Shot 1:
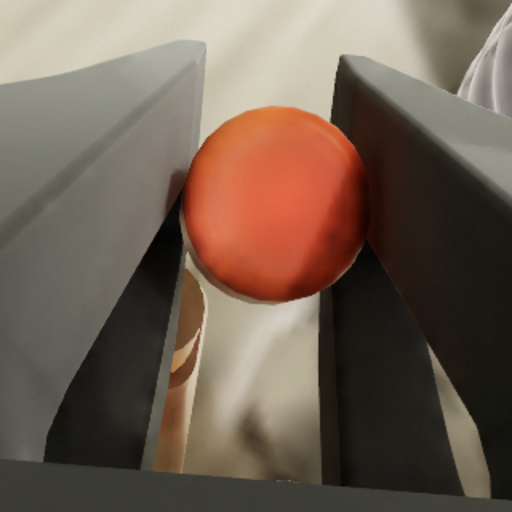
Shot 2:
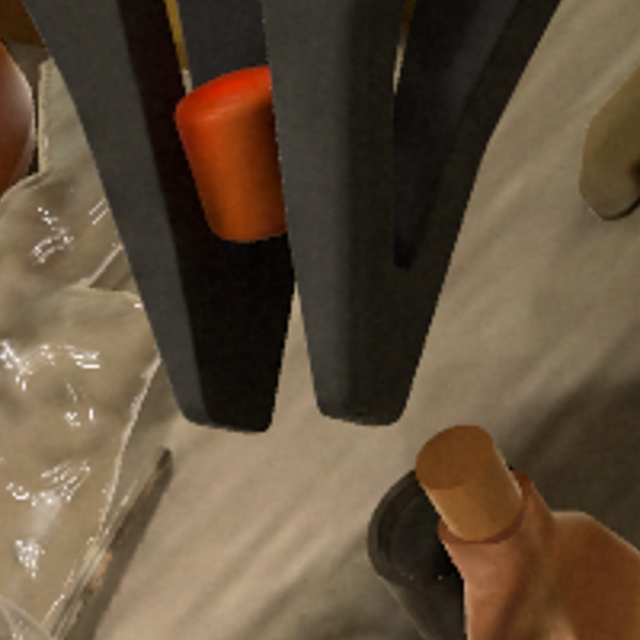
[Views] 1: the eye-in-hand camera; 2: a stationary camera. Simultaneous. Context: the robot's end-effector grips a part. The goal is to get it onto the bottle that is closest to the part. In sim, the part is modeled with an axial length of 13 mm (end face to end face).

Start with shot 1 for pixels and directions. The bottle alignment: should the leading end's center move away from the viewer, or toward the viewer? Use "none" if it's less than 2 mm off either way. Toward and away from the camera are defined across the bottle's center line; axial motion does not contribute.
none
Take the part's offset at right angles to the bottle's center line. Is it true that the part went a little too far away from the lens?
No
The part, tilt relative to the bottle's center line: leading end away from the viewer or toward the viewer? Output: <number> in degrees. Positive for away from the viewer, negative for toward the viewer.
+18
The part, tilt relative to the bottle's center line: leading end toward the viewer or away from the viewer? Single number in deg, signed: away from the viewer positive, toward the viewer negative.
+18
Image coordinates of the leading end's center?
(266, 212)
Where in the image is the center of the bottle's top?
(157, 306)
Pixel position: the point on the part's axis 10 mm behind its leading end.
(275, 203)
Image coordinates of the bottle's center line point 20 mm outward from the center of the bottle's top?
(177, 236)
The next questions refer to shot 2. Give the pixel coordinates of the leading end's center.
(273, 216)
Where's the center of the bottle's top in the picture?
(453, 456)
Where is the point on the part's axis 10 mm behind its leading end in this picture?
(242, 121)
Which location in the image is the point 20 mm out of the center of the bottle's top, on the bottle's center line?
(380, 335)
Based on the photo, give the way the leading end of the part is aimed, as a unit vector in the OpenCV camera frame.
[0.29, 0.81, 0.51]
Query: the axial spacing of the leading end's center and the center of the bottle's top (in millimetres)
35
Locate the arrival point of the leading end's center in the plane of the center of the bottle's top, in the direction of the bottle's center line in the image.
(414, 441)
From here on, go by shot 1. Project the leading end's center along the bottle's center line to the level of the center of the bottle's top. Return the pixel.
(209, 343)
